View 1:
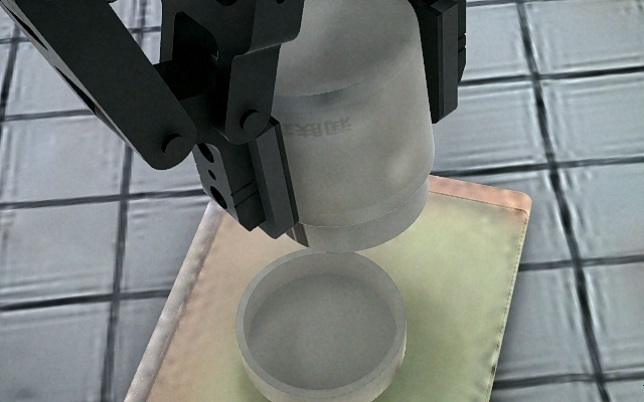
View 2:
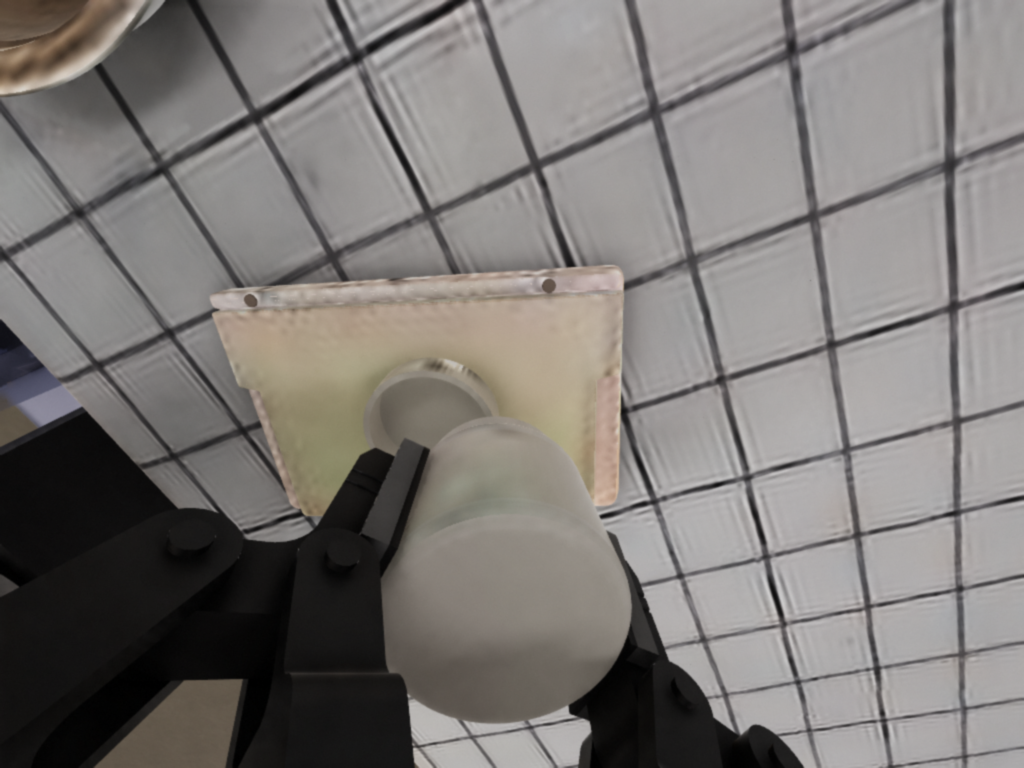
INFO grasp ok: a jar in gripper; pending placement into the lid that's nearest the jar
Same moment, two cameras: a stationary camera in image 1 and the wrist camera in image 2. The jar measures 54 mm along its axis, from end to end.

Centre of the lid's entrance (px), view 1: (320, 318)
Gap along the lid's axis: 25.5 mm
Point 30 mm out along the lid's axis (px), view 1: (312, 261)
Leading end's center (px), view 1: (350, 193)
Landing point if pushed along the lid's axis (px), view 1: (354, 245)
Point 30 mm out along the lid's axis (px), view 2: (405, 486)
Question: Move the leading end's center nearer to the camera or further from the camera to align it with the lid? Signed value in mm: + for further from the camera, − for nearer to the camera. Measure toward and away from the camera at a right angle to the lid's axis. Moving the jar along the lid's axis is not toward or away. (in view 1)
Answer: -22.6
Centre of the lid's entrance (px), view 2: (429, 432)
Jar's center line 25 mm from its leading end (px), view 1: (334, 123)
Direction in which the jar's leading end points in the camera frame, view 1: [0.17, 0.70, 0.70]
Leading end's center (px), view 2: (495, 483)
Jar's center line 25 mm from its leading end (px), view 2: (498, 533)
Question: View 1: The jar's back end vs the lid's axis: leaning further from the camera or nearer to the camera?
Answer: Further
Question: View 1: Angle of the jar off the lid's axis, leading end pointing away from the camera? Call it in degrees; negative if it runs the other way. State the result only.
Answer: -10
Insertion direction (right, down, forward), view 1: [0.07, 0.57, 0.82]
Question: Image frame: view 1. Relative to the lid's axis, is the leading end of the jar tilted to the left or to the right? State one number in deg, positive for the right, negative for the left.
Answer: 5
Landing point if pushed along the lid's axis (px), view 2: (502, 437)
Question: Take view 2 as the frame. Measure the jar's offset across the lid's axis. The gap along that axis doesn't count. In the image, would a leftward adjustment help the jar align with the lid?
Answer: Yes
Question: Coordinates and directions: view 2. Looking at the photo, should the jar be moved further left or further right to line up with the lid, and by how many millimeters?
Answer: Further left, 24.6 mm
